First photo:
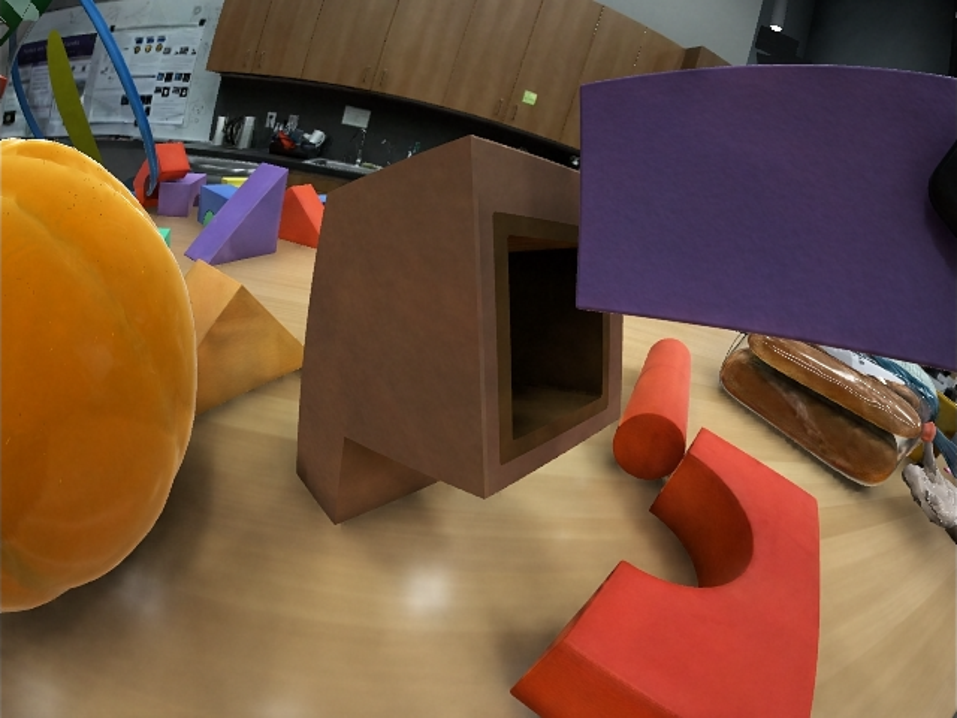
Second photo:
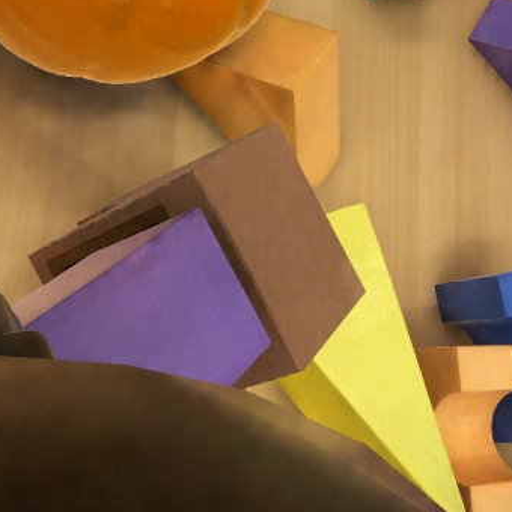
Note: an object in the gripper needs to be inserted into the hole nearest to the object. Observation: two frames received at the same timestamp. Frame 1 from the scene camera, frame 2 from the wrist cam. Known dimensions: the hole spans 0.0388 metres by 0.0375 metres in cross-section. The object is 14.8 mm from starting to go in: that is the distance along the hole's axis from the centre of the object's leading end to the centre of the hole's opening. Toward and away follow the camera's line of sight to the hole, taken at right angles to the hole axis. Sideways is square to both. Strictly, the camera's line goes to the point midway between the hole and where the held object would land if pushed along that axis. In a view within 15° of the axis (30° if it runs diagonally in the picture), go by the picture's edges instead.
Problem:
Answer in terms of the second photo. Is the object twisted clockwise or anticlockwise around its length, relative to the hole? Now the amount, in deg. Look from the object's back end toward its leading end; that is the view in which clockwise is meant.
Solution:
1 degree clockwise
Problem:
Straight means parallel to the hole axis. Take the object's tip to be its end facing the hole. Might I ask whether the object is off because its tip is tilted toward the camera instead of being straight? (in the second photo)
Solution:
Yes
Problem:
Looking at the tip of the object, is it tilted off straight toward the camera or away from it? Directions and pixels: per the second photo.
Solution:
Toward
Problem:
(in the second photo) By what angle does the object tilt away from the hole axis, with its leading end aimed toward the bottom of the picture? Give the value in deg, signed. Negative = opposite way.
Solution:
0
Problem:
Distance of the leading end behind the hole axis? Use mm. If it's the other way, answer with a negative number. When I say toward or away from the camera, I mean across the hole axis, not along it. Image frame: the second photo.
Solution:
-24.6
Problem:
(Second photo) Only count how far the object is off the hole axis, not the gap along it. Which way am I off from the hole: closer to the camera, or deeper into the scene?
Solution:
Closer to the camera.
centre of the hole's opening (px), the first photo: [564, 330]
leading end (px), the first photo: [621, 208]
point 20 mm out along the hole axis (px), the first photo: [651, 337]
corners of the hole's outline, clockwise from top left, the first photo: [506, 234], [601, 245], [602, 397], [512, 441]
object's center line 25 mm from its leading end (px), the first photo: [750, 212]
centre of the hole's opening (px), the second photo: [138, 305]
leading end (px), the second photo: [178, 295]
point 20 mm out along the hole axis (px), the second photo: [99, 336]
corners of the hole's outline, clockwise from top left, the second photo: [60, 269], [157, 221], [224, 345], [121, 381]
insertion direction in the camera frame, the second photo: [0.51, -0.34, 0.79]
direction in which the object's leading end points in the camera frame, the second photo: [0.55, -0.38, 0.74]
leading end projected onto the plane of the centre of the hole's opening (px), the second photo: [205, 273]
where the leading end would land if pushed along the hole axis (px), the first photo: [558, 214]
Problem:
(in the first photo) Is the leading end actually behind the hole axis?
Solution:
no
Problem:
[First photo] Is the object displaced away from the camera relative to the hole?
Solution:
No
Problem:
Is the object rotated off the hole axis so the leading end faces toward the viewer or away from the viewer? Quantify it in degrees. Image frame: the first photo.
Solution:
1 degree toward
